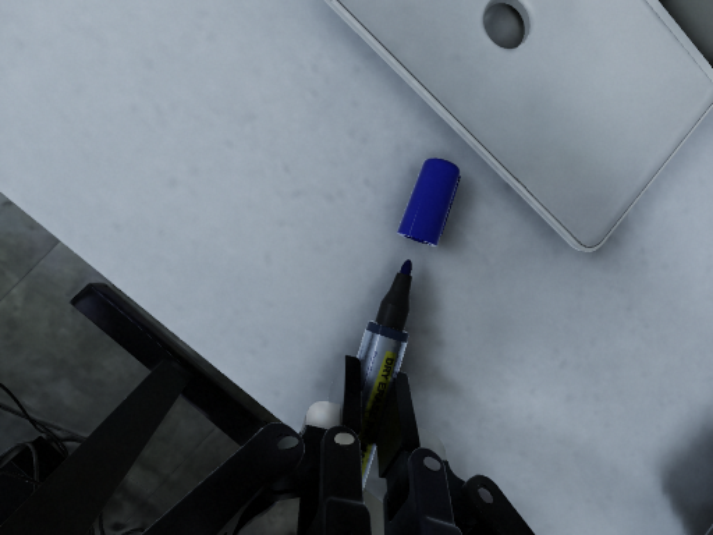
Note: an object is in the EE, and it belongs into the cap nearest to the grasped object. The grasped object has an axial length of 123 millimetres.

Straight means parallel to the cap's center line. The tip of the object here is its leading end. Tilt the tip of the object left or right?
Right

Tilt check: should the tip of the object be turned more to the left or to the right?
right

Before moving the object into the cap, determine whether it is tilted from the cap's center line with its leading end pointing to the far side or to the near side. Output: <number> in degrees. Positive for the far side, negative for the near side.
7

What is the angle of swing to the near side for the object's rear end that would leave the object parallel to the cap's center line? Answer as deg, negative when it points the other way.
-7
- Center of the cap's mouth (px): (416,239)
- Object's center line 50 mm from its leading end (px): (375,371)
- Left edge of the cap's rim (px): (401,234)
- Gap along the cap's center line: 9.1 mm
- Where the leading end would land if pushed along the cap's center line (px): (416,239)
